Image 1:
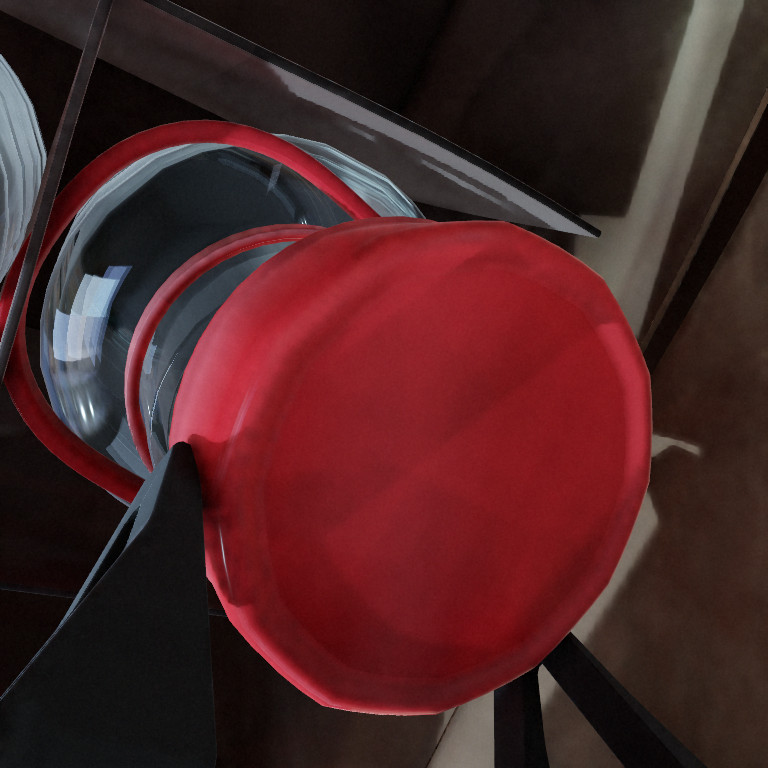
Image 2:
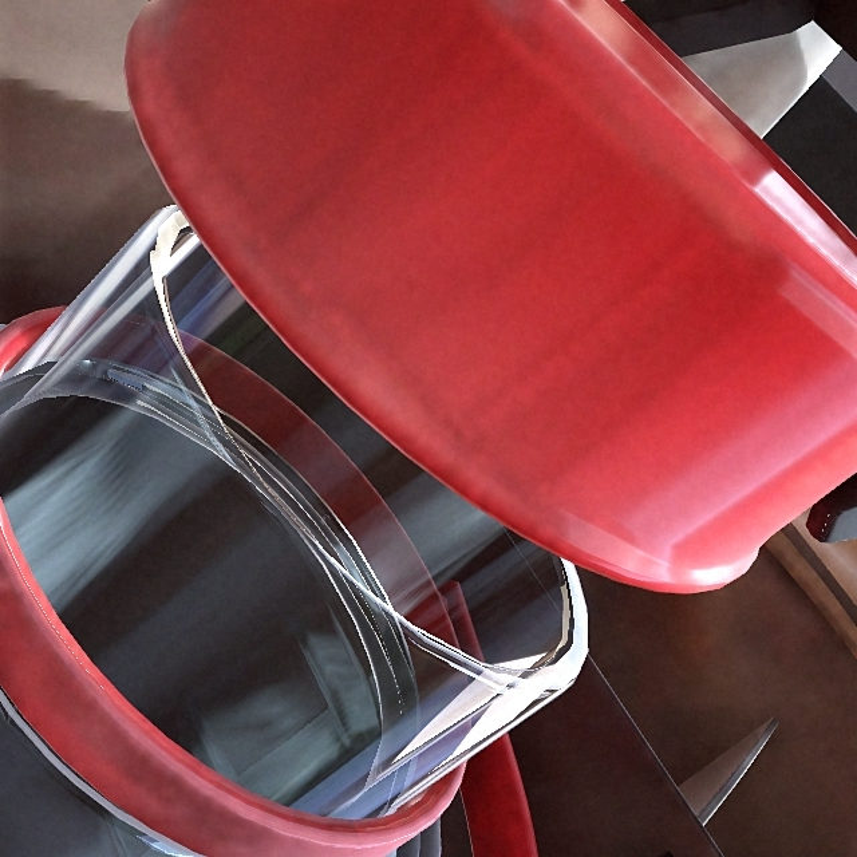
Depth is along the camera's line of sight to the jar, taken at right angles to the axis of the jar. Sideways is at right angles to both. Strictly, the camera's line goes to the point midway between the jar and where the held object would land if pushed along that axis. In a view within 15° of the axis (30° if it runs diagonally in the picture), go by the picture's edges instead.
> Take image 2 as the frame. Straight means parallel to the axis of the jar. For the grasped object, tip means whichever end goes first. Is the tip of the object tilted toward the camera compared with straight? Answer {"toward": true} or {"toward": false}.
{"toward": false}

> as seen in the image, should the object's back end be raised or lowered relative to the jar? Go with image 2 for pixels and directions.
it should be lowered.

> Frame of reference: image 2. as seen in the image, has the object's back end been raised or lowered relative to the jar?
it's been raised.

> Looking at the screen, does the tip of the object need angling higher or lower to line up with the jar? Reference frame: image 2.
Higher

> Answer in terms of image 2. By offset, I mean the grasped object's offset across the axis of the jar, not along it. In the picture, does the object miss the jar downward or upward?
It misses upward in the picture.

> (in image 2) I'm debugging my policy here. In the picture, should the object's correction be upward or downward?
Downward

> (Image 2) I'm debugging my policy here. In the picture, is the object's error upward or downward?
Upward

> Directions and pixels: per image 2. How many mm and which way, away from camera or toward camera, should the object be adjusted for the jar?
9.7 mm away from the camera.

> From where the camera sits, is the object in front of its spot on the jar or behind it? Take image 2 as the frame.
in front
